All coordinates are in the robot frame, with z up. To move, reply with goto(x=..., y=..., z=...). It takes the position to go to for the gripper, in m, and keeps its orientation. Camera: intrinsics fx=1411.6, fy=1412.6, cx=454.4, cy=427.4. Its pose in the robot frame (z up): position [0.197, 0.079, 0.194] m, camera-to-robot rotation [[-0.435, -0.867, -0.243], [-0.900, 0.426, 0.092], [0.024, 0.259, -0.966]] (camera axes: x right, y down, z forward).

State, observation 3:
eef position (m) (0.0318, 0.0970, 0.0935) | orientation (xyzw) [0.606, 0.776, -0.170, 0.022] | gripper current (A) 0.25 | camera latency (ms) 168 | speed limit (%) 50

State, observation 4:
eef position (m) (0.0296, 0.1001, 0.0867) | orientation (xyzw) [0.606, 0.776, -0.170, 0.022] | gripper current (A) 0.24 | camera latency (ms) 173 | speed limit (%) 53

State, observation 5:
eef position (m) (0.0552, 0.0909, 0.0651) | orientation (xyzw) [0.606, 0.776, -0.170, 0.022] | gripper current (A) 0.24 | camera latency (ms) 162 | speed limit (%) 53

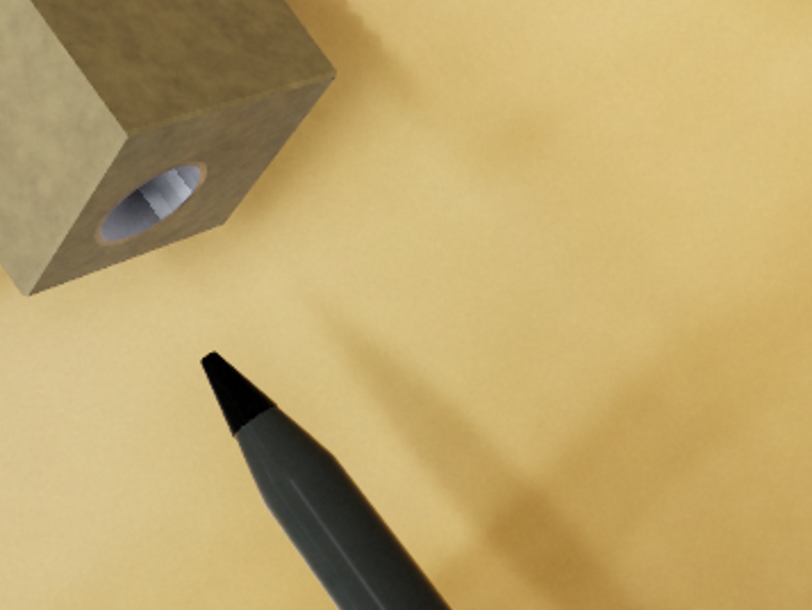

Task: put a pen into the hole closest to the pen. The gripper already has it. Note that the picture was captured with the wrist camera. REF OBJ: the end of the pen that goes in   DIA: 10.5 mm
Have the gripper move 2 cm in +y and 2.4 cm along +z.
goto(x=0.0552, y=0.1109, z=0.0891)
